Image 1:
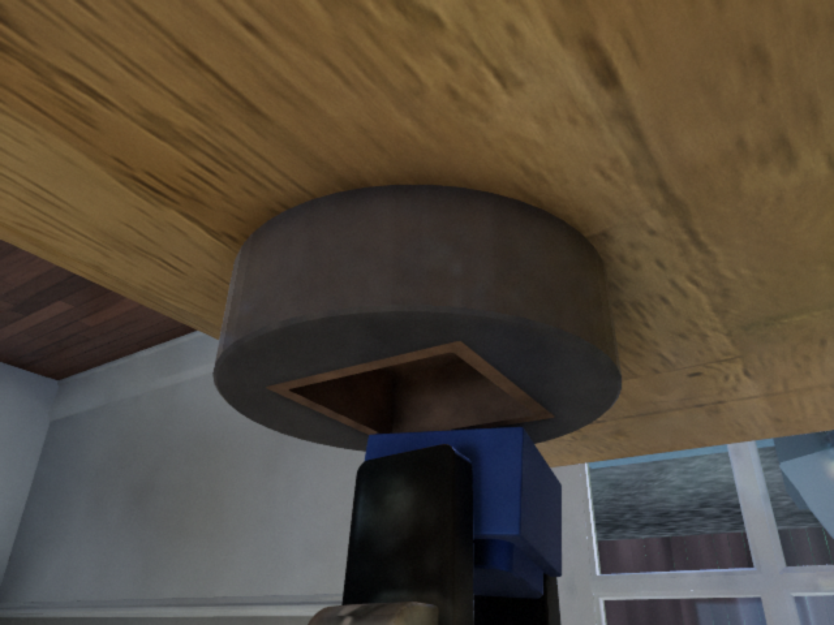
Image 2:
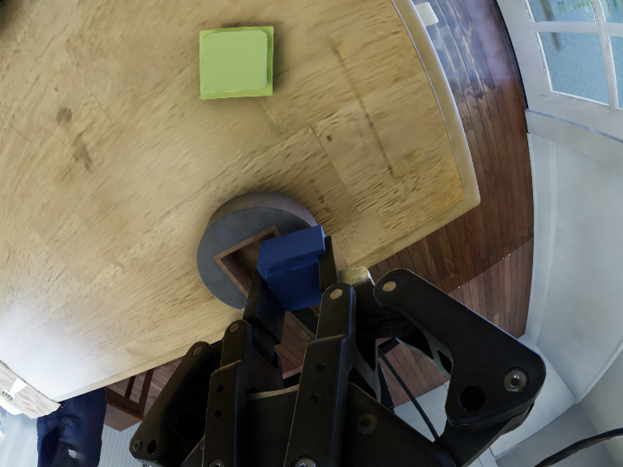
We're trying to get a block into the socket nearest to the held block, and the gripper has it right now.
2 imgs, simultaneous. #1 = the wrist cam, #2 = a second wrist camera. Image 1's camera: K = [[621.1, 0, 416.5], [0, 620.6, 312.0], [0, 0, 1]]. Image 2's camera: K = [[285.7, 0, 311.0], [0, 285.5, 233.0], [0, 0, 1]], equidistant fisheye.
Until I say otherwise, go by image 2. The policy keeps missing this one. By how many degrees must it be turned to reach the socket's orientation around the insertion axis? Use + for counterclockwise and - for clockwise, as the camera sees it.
8°
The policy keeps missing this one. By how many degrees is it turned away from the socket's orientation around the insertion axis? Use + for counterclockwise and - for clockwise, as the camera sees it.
-8°
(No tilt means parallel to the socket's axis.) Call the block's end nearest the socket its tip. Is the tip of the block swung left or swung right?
It's swung right.
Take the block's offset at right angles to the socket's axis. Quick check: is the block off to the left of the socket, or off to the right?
It's off to the right.
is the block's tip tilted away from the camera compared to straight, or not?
no
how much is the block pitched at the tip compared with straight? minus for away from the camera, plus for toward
+5°
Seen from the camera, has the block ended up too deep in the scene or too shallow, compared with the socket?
Too shallow
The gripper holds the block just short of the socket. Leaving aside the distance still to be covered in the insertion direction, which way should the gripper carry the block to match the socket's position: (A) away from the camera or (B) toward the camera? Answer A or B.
A
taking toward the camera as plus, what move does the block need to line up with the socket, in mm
-9.1 mm
